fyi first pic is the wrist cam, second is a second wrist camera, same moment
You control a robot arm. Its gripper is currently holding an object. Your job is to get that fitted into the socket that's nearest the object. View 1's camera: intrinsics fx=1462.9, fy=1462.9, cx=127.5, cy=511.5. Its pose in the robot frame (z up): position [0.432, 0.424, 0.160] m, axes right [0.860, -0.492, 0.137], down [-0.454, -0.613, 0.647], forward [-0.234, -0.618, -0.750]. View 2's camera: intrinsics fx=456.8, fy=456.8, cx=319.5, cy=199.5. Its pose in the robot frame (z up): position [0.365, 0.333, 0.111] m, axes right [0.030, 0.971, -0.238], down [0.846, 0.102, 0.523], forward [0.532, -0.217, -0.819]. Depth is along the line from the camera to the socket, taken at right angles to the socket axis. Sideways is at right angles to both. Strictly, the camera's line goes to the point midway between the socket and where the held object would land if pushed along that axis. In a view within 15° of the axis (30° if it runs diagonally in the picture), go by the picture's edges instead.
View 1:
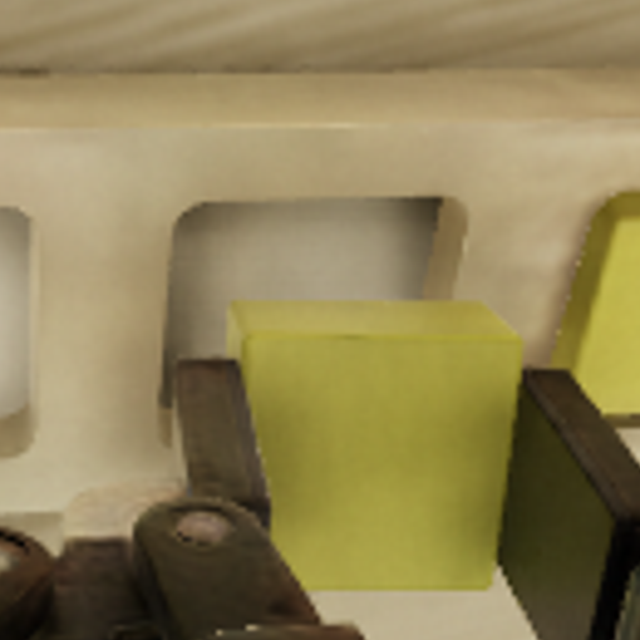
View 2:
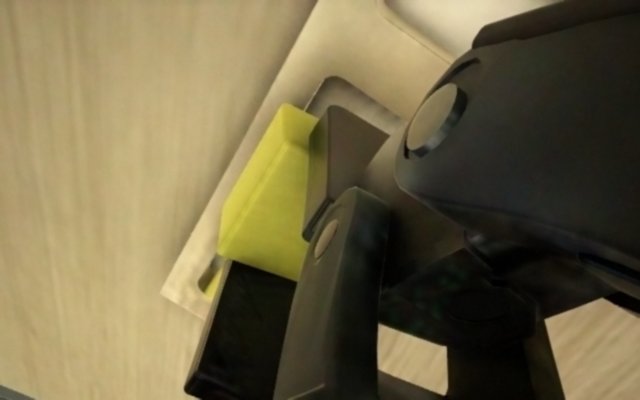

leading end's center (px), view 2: (310, 183)
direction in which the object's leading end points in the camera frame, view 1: [-0.05, -0.37, 0.93]
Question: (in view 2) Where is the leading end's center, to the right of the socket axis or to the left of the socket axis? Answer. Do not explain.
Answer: left
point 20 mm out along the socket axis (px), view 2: (336, 216)
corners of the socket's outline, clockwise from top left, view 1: (173, 202), (475, 195), (420, 440), (154, 453)
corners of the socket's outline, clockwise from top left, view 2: (328, 68), (461, 159), (372, 253), (259, 180)
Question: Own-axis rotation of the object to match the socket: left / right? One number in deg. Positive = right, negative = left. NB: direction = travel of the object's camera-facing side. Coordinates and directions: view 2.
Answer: -0.3
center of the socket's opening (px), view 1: (306, 330)
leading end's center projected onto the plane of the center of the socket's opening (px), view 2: (319, 165)
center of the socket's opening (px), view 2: (353, 170)
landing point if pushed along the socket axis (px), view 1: (329, 379)
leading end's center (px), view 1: (347, 421)
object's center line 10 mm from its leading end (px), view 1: (363, 449)
